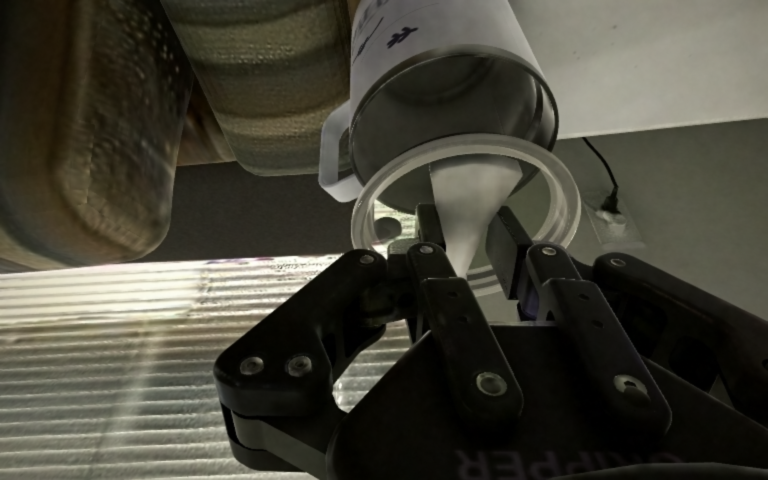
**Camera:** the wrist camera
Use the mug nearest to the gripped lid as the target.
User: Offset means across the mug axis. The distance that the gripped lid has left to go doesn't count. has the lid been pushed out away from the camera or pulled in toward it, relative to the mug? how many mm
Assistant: pushed out away from the camera, 14 mm

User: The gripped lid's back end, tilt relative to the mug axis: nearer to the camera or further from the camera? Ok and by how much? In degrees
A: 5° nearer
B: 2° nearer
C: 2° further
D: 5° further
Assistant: A

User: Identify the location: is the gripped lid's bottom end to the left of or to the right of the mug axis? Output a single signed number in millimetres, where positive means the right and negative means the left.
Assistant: -2

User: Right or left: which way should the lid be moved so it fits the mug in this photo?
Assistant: right
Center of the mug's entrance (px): [451, 151]
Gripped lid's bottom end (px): [459, 217]
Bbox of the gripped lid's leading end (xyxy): [360, 130, 564, 277]
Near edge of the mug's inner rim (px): [435, 61]
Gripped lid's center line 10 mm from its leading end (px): [462, 234]
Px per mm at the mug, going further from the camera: 1.7
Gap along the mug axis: 25 mm
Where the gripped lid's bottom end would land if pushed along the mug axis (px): [451, 174]
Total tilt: 5°
